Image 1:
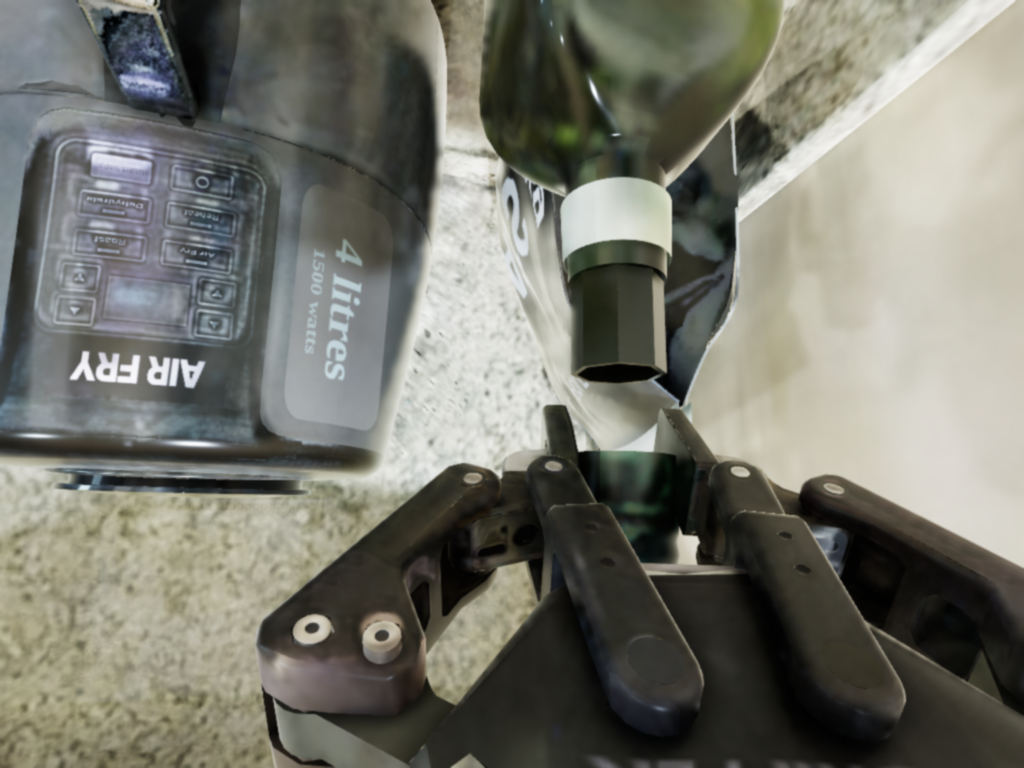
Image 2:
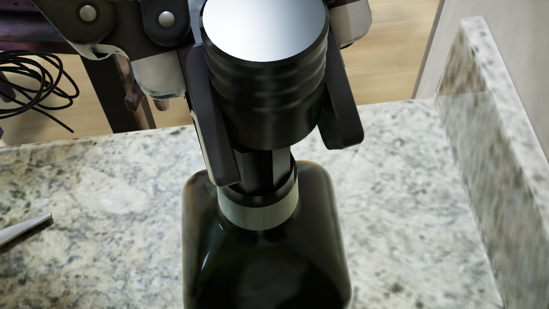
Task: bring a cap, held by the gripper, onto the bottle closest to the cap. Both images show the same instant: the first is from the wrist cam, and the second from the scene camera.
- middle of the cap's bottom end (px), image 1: (619, 455)
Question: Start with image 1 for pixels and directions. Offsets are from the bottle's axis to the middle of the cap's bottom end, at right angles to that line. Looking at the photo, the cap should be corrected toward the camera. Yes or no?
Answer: Yes
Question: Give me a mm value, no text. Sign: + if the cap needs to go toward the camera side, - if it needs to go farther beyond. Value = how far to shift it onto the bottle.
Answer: 11
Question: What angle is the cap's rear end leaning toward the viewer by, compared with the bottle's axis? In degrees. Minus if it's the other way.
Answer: 0
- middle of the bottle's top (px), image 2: (252, 121)
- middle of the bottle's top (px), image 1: (618, 374)
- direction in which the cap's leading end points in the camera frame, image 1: [0.03, -0.98, 0.21]
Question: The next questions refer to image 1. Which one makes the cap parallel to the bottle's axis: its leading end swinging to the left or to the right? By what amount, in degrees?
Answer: 0°
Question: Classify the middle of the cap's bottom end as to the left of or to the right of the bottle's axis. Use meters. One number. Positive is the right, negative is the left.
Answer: 0.000
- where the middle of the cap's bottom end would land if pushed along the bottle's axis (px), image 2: (269, 144)
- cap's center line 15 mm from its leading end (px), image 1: (620, 509)
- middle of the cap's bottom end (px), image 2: (267, 104)
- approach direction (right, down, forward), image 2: [0.02, 0.53, 0.85]
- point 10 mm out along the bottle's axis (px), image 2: (250, 102)
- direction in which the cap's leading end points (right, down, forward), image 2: [0.02, 0.52, 0.85]
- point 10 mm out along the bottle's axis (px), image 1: (618, 410)
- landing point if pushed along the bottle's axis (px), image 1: (618, 382)
